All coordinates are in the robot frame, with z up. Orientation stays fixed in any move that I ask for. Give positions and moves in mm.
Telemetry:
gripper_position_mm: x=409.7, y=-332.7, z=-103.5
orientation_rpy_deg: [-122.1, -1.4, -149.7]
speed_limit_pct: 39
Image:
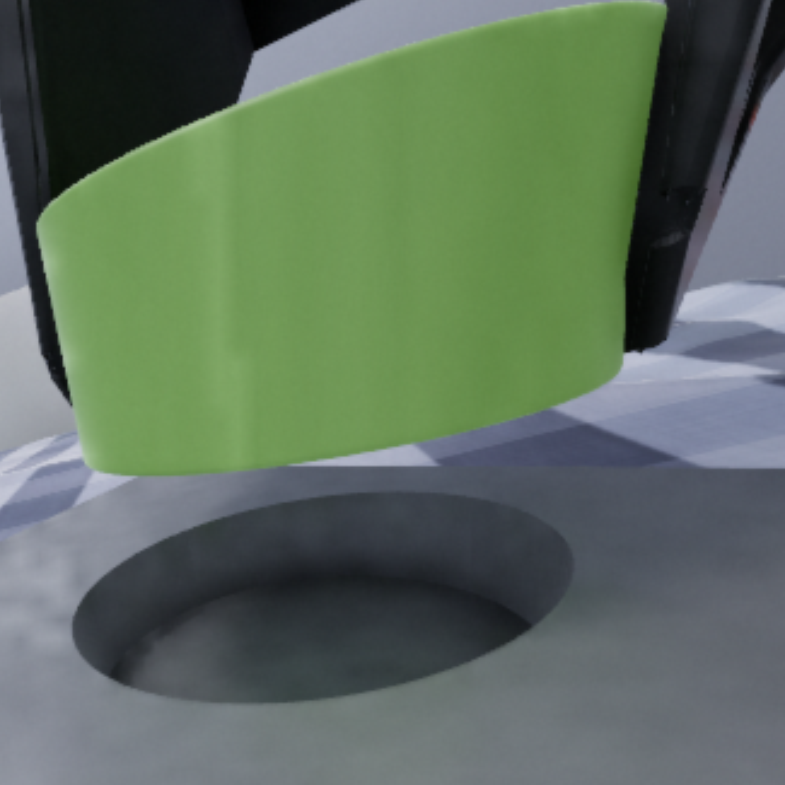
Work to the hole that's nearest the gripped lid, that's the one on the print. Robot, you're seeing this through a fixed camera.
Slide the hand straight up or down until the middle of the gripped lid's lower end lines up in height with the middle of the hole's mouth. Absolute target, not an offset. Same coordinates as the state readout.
x=409.7, y=-332.7, z=-120.4
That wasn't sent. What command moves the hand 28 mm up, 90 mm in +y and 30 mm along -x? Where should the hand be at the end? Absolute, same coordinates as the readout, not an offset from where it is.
x=379.7, y=-242.7, z=-75.5
